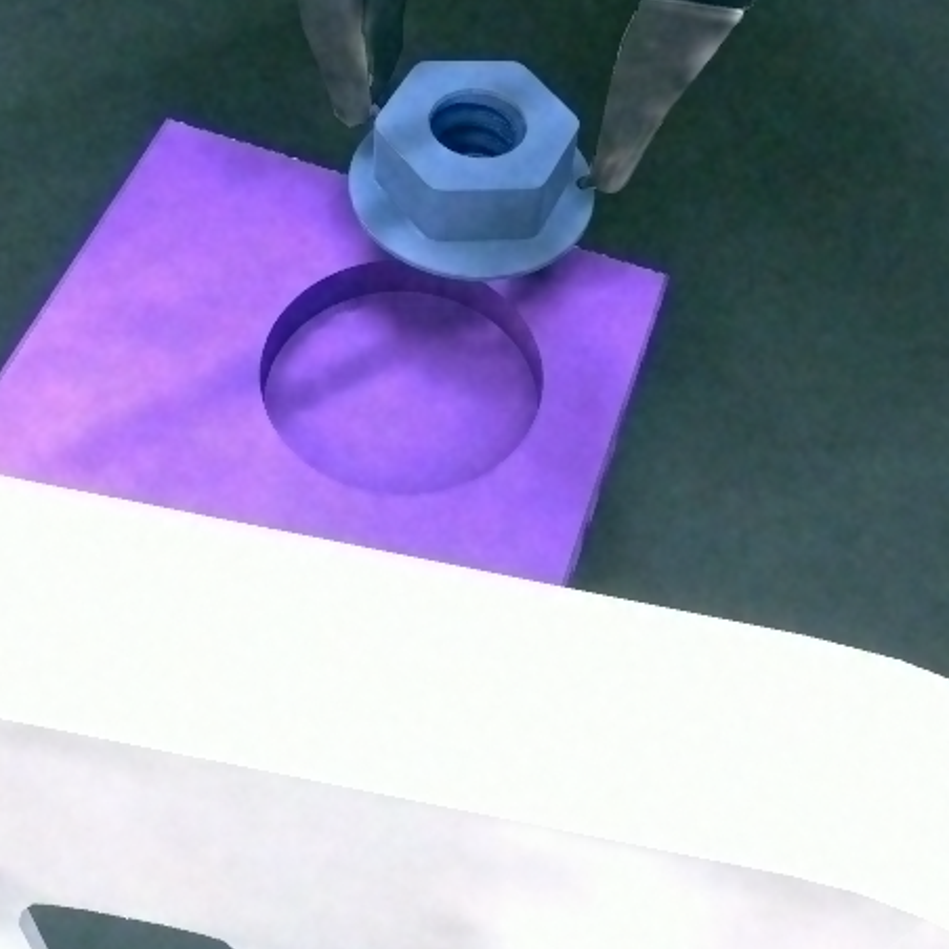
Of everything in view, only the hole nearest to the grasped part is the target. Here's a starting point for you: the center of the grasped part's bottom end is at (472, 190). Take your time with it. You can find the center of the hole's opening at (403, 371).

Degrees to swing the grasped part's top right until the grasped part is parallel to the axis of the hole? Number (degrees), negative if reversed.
0
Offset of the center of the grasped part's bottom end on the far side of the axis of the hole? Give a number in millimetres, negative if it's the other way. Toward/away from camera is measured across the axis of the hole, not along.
22.5
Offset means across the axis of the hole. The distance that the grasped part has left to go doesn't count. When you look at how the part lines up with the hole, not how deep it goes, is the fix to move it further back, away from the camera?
No
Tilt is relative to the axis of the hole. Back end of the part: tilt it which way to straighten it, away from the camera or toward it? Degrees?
Toward the camera, 3°
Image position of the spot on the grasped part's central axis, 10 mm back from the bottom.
(477, 136)
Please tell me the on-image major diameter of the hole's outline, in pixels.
283
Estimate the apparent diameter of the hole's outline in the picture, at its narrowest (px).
234
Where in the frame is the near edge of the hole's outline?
(394, 494)
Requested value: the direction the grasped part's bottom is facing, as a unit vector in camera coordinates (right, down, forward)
[-0.12, 0.56, 0.82]
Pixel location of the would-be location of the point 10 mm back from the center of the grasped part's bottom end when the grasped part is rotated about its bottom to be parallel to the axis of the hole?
(476, 139)
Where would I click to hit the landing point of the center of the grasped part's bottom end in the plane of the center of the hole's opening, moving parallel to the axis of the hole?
(467, 247)
